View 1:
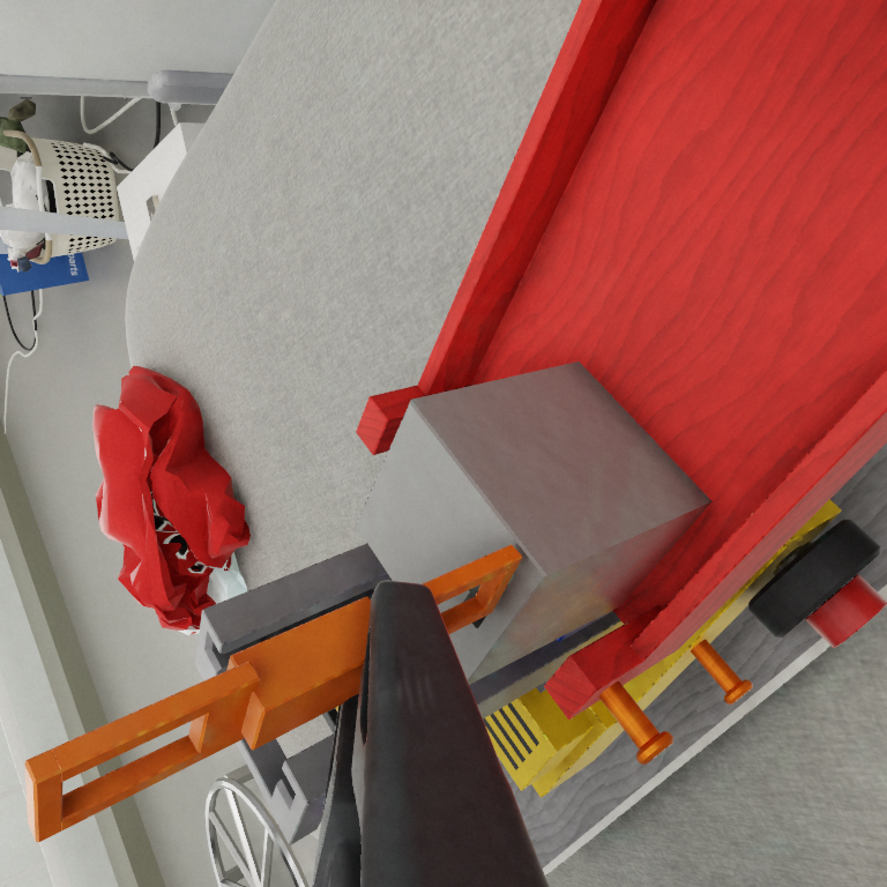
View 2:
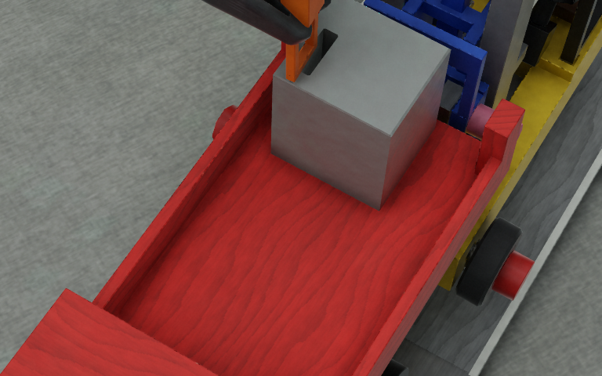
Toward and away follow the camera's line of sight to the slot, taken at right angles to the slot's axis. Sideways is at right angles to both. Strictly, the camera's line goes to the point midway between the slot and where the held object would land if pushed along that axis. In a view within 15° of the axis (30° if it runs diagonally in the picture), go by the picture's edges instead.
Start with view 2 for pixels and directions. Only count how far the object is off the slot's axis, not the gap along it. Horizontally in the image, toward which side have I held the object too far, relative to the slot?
The left.
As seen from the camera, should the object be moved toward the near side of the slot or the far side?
far
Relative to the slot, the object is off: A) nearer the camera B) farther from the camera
A
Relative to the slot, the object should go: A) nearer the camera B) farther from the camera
B
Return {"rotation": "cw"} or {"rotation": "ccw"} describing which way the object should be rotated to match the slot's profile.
{"rotation": "cw"}
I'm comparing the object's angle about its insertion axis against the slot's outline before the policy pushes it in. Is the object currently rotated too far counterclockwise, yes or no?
Yes.
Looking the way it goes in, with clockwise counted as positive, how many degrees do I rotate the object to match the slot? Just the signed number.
+4
